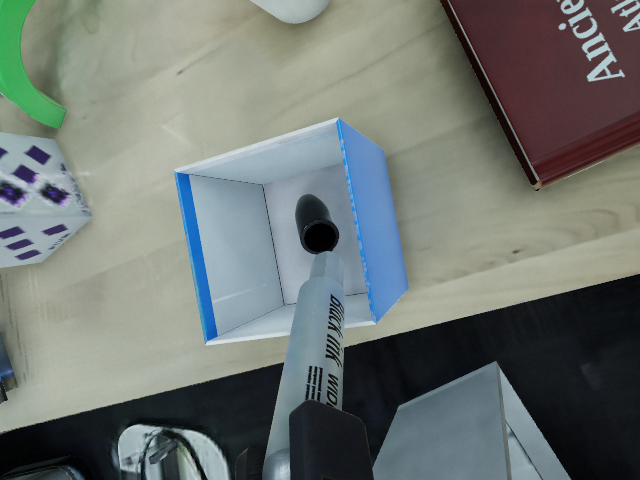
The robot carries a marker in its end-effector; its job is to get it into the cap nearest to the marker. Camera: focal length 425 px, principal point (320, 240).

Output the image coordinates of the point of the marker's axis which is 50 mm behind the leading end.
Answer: (320, 329)
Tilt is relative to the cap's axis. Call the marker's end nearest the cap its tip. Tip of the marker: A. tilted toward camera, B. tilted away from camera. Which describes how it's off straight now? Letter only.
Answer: B
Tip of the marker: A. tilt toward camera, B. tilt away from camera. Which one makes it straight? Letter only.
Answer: A
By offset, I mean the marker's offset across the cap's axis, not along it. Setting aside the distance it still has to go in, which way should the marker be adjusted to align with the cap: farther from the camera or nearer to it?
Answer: Nearer
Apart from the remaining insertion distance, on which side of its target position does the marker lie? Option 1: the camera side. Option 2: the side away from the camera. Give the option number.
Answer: 2
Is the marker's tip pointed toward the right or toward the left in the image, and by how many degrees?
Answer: Toward the right, 13°
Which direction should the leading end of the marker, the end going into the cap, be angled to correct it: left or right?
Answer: left
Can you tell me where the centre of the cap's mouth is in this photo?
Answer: (320, 237)
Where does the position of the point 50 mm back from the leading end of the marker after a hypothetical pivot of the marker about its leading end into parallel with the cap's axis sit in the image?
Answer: (349, 328)
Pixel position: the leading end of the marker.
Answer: (328, 264)
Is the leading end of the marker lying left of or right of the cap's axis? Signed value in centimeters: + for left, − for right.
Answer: 0.07
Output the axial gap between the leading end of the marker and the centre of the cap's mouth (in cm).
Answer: 2.67 cm
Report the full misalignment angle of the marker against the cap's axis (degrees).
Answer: 13°
